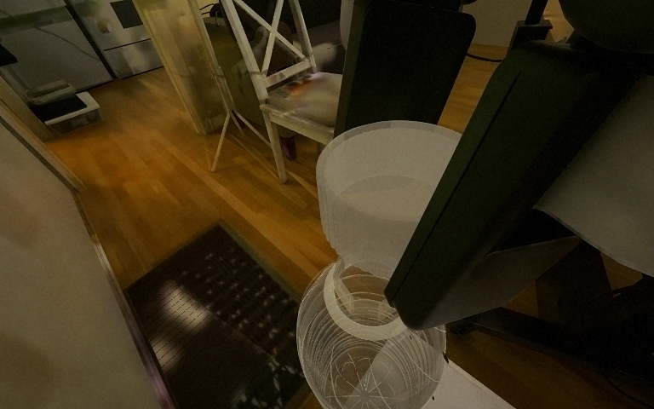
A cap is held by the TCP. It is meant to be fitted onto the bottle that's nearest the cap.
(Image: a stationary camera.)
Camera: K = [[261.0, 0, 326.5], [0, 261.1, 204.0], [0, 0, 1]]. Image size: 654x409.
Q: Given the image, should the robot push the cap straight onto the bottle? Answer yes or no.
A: No. Move the cap 4 mm to the left and 7 mm further from the camera. Then push it straight on.
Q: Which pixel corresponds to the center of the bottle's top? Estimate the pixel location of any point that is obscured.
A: (371, 269)
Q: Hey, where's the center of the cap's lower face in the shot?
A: (393, 214)
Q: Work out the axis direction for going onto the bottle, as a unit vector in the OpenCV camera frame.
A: [0.09, 0.72, 0.69]
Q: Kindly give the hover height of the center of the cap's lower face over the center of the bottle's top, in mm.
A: 32 mm
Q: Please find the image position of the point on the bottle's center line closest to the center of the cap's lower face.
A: (375, 189)
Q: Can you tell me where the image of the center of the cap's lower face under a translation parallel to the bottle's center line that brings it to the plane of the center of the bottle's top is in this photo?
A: (383, 293)
